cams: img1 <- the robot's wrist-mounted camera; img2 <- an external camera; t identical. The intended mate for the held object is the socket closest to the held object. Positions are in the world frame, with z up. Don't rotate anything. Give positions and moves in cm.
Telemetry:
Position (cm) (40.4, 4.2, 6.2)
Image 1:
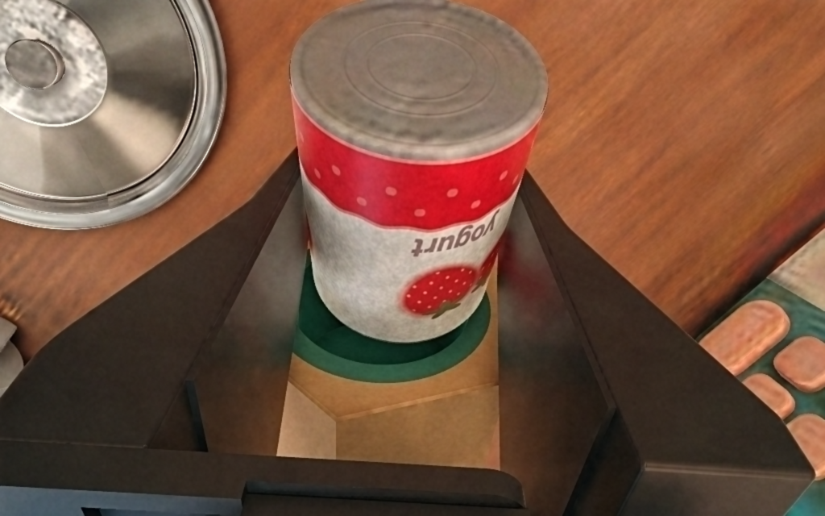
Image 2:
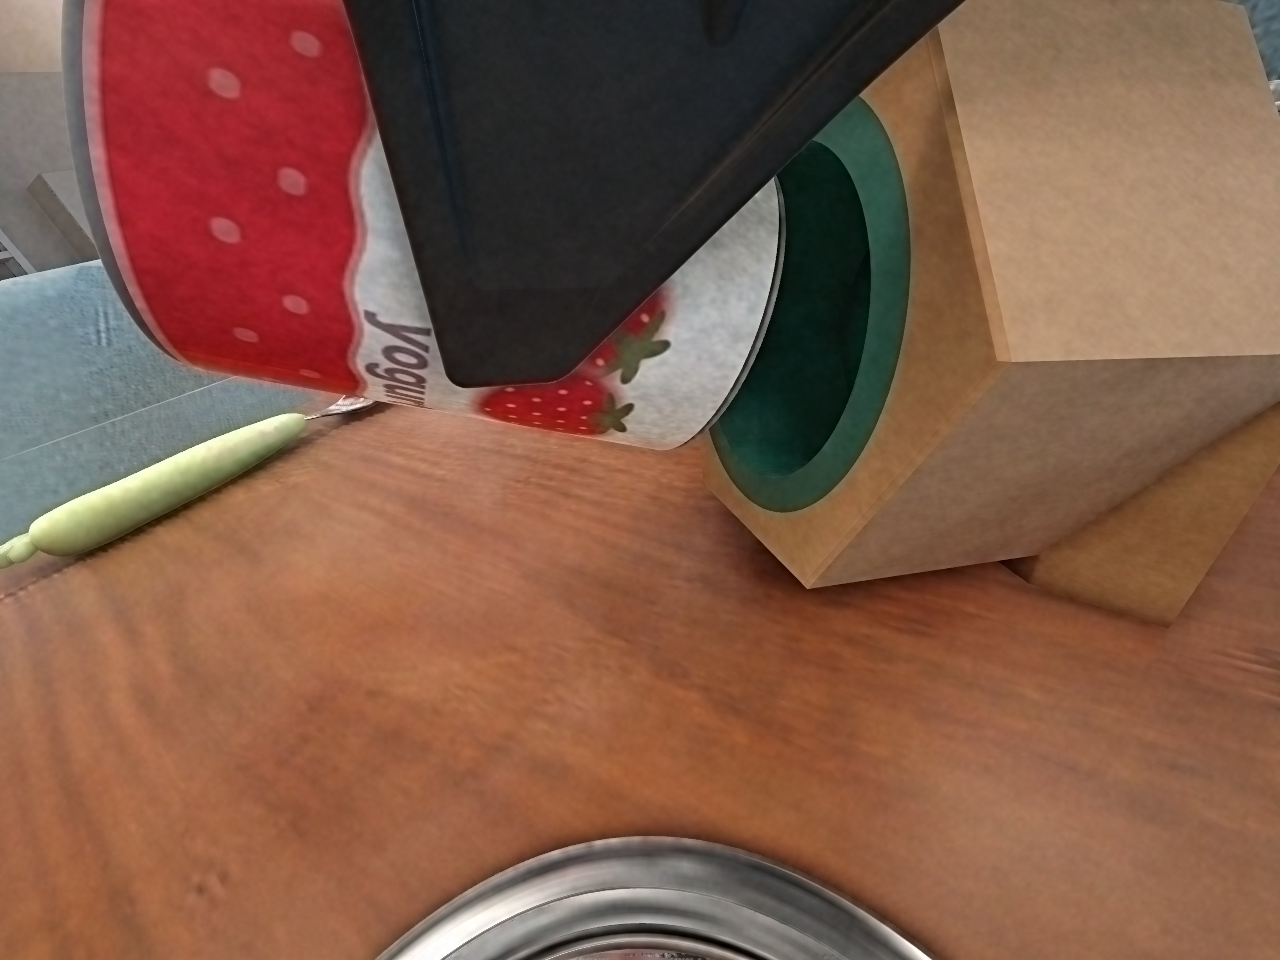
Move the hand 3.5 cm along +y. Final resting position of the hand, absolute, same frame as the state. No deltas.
(40.4, 7.7, 6.2)
